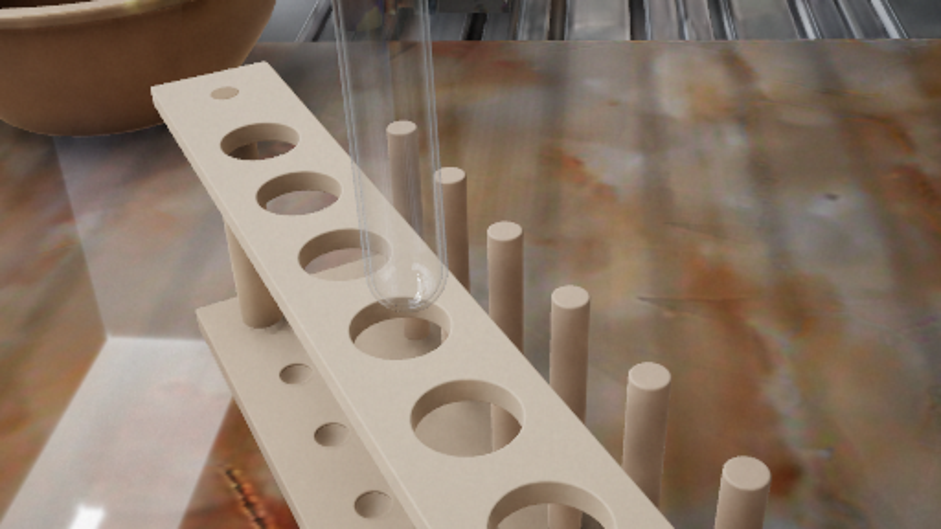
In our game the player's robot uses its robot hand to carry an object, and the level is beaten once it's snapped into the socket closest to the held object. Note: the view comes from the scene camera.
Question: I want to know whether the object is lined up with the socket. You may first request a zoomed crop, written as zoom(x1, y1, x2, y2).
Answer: zoom(160, 90, 530, 460)
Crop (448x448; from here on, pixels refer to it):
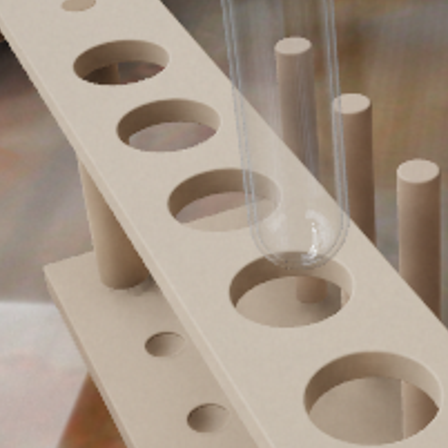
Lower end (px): (303, 261)
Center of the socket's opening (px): (291, 287)
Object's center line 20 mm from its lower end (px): (292, 153)
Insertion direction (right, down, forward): [0.03, 0.82, 0.57]
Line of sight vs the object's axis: 56 deg
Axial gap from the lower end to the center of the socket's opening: 1.5 mm
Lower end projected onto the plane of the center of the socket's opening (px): (303, 268)
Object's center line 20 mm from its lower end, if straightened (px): (295, 157)

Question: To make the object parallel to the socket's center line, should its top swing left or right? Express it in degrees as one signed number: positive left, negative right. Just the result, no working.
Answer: -1

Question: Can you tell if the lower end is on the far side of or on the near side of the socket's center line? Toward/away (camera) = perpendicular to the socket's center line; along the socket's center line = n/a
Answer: Far side

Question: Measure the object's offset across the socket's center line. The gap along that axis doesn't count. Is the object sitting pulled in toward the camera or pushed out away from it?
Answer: Pushed out away from the camera, 4.6 mm.

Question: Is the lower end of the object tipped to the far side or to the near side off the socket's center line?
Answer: Near side

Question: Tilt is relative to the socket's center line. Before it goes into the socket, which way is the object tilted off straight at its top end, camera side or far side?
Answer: Far side
